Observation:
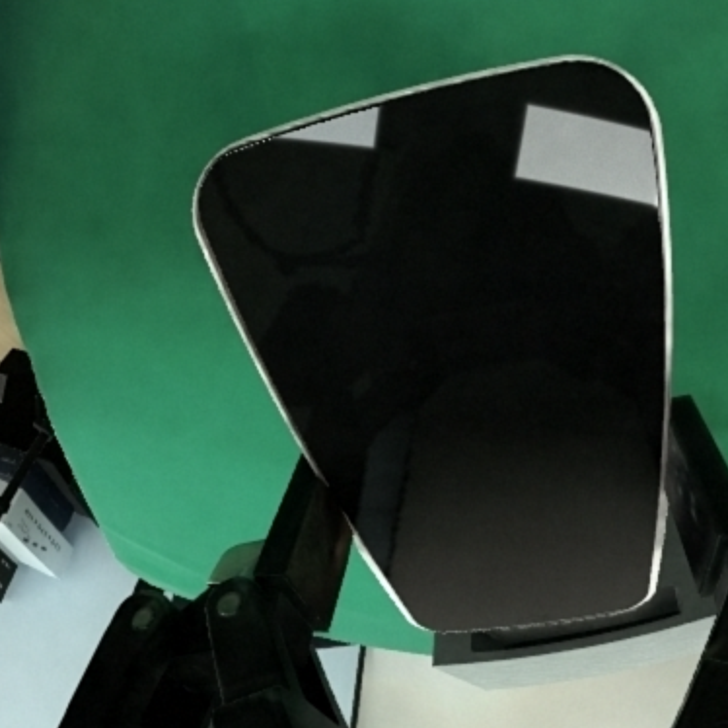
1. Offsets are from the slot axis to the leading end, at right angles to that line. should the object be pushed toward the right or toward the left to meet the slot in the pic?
toward the right
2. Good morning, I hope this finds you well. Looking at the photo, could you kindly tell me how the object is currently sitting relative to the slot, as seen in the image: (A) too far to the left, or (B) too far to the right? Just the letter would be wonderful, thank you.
A
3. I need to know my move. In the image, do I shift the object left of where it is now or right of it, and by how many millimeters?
Right of it, 8.1 mm
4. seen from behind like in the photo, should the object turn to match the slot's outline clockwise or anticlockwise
clockwise
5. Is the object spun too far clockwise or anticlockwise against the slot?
anticlockwise
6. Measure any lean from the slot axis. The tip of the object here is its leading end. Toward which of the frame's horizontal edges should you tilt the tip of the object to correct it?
Toward the top edge
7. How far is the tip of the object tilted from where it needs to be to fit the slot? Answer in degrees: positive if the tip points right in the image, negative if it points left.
-11°
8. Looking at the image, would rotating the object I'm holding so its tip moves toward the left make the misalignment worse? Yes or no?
Yes
